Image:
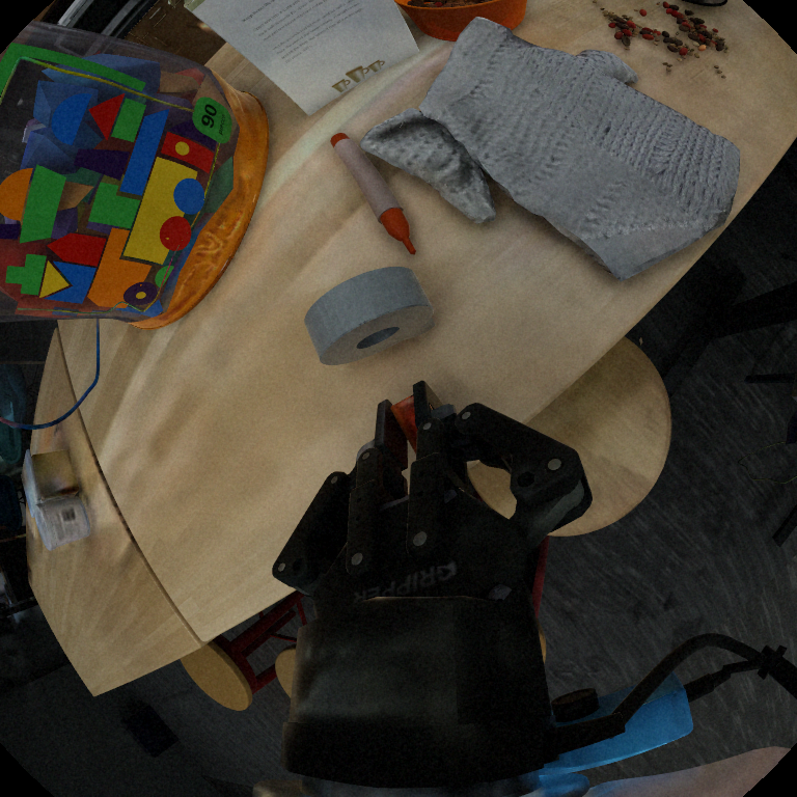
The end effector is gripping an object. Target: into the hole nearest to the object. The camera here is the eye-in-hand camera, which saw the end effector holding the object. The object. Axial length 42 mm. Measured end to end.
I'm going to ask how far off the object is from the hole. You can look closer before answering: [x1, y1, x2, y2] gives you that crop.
[320, 300, 470, 450]
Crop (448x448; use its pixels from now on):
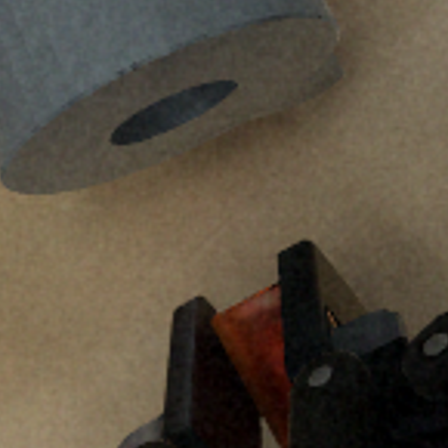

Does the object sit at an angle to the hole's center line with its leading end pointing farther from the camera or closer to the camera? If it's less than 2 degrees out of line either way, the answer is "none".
Closer

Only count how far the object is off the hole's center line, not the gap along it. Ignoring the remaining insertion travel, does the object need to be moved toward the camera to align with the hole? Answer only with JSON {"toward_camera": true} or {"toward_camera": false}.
{"toward_camera": true}

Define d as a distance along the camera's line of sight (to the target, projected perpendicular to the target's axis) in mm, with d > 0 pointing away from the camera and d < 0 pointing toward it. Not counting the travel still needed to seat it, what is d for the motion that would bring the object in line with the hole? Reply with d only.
-14.1

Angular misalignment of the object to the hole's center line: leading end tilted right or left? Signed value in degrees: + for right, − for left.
-3.1

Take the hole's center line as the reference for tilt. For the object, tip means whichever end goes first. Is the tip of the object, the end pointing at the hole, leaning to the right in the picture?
No

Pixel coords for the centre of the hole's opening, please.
(173, 112)

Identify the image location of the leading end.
(257, 292)

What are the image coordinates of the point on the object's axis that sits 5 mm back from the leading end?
(270, 317)

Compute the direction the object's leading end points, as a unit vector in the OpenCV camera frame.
[-0.47, -0.88, -0.03]

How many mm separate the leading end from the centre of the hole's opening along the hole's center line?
33.5 mm

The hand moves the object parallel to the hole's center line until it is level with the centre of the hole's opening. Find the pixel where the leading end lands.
(181, 130)
